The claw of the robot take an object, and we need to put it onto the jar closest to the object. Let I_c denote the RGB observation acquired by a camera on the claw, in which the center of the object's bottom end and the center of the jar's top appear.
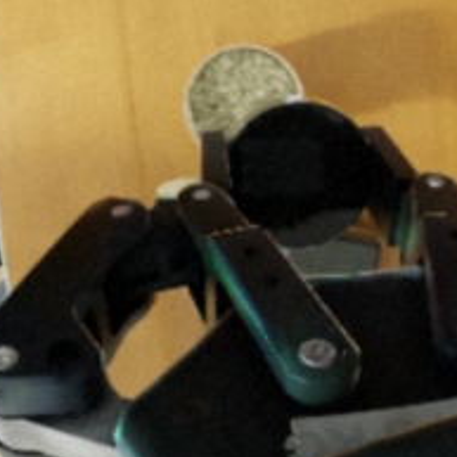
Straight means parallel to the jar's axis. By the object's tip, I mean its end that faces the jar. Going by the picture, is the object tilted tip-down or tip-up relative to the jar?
tip-up
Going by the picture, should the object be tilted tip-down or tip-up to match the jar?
tip-down
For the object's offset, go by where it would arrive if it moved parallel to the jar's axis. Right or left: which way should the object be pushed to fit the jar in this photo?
It should be pushed to the left.
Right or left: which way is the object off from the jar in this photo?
It's off to the right.
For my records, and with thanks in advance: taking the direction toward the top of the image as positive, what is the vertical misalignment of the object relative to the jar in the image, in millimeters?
-18.7 mm
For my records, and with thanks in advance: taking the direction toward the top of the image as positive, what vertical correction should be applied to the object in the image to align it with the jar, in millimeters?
+18.7 mm
